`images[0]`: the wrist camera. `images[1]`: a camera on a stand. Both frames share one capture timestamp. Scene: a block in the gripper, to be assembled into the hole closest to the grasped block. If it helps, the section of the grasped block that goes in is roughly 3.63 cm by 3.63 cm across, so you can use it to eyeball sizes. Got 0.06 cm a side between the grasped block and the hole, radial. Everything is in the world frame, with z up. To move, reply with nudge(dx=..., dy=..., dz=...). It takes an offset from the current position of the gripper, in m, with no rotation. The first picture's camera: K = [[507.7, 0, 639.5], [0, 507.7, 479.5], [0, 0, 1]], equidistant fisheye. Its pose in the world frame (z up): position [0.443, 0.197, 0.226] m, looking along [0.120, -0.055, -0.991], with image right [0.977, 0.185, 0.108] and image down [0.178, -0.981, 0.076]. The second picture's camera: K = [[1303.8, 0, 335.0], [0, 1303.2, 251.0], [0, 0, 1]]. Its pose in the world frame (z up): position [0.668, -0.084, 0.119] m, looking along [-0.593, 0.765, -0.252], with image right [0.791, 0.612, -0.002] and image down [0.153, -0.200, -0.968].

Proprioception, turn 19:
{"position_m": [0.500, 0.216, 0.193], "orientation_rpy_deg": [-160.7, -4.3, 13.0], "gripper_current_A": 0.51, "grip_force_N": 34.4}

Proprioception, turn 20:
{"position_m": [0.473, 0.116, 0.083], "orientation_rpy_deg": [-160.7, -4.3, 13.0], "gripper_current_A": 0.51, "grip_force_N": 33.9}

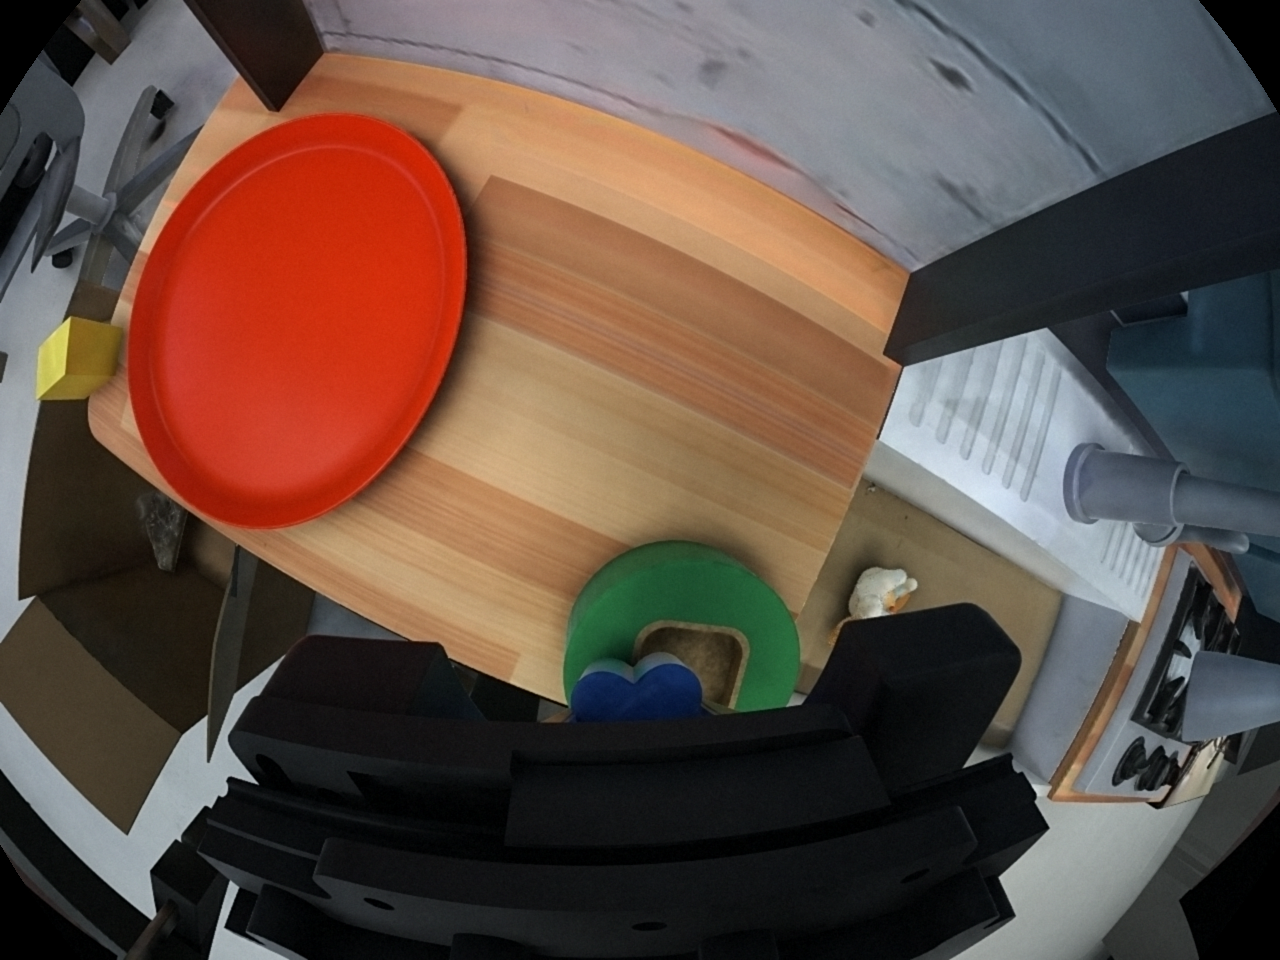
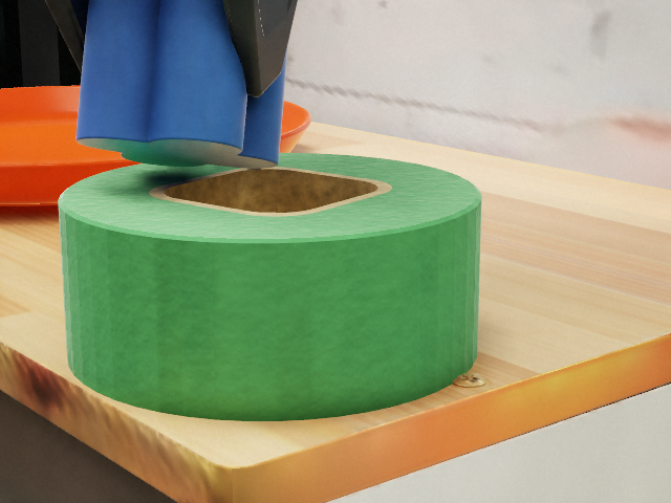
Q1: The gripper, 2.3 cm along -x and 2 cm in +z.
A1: nudge(dx=-0.023, dy=0.000, dz=0.020)
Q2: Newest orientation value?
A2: [-160.7, -4.3, 13.0]
